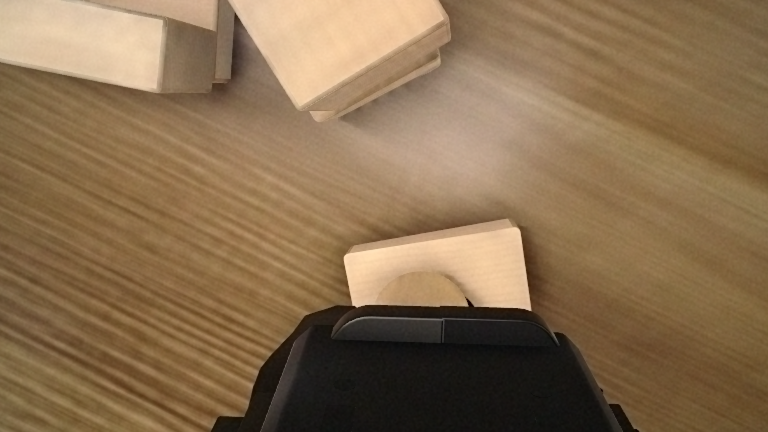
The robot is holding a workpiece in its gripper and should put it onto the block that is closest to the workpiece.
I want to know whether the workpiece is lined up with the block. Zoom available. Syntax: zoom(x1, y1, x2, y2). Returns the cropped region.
zoom(260, 52, 640, 432)
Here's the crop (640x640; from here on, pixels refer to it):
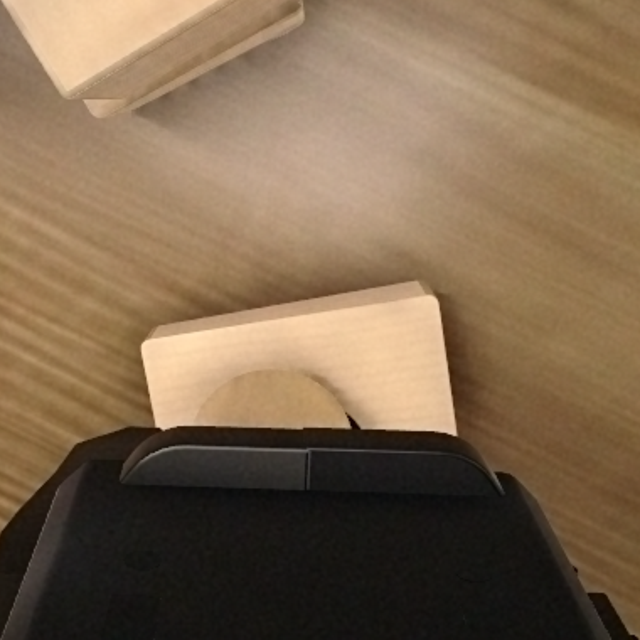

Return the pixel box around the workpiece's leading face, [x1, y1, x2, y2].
[189, 368, 353, 525]

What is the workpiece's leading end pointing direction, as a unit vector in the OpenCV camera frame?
[0.04, -0.18, 0.98]

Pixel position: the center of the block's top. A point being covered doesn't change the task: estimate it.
(309,455)

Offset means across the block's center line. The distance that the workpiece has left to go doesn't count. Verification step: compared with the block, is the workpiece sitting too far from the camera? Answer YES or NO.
NO

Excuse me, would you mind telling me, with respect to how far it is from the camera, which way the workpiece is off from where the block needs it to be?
Too near the camera

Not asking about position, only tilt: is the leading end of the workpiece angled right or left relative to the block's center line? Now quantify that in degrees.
Left, 2°

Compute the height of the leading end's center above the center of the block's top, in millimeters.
4.7 mm

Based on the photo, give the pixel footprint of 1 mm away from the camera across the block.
6.3

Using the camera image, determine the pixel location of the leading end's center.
(271,448)

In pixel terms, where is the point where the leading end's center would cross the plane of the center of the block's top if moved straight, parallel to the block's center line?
(272,438)
